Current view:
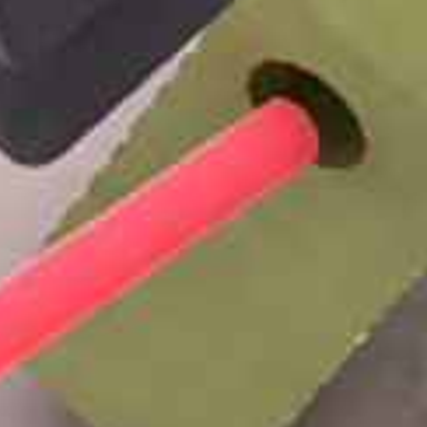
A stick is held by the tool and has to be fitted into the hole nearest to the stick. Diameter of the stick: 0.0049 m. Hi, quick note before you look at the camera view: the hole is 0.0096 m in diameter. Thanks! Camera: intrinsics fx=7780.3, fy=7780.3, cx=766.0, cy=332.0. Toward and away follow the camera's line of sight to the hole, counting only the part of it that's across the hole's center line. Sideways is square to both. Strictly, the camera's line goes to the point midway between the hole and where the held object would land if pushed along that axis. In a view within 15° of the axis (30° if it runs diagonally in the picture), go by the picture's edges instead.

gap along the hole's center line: 1 mm
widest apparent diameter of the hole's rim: 146 px
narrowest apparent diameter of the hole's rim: 74 px
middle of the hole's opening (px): (306, 115)
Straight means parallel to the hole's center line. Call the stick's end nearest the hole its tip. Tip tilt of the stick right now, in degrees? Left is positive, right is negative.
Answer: -13.0°
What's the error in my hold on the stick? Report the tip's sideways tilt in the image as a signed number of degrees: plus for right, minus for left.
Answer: 13.0°
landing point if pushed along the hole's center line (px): (309, 113)
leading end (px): (298, 126)
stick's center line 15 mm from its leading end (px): (129, 240)
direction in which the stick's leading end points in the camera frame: [0.70, -0.51, 0.50]
